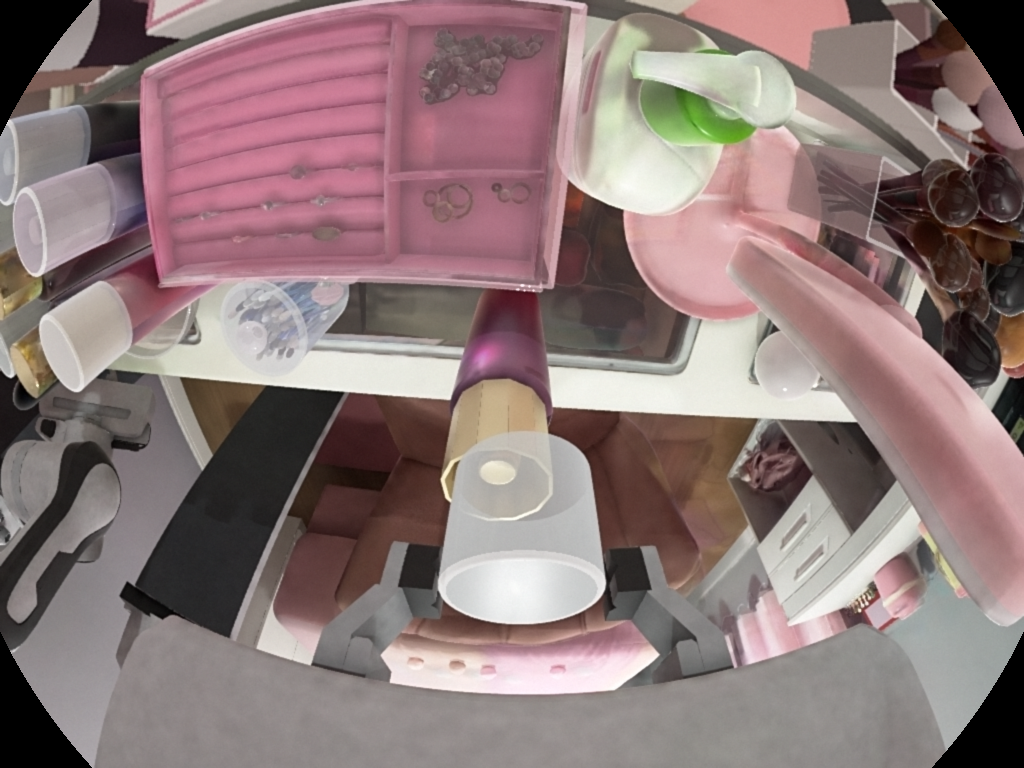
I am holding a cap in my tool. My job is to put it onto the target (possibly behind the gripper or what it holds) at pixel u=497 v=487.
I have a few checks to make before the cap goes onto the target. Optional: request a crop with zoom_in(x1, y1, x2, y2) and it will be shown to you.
zoom_in(350, 300, 670, 620)
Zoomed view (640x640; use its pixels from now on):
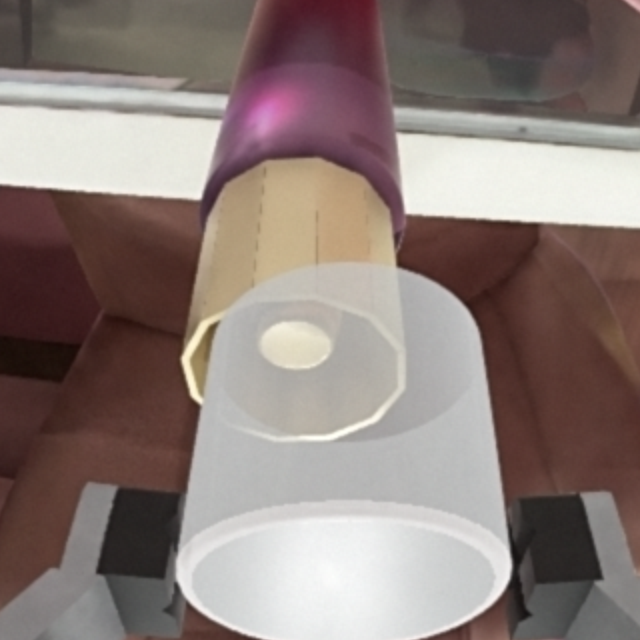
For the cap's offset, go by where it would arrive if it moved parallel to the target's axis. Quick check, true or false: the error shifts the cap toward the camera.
True
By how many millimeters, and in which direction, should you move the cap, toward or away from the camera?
7 mm away from the camera
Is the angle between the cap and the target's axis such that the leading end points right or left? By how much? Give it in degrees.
1° right
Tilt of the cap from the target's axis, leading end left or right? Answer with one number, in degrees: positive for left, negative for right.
-1
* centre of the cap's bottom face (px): (346, 362)
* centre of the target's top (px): (294, 375)
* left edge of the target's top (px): (181, 373)
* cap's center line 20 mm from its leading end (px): (347, 452)
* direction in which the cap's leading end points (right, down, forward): [0.02, -0.56, 0.83]
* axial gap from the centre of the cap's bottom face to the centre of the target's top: 3 mm
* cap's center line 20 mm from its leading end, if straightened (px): (349, 451)
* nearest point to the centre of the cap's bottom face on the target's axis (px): (293, 388)
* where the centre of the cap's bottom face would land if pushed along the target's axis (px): (346, 350)
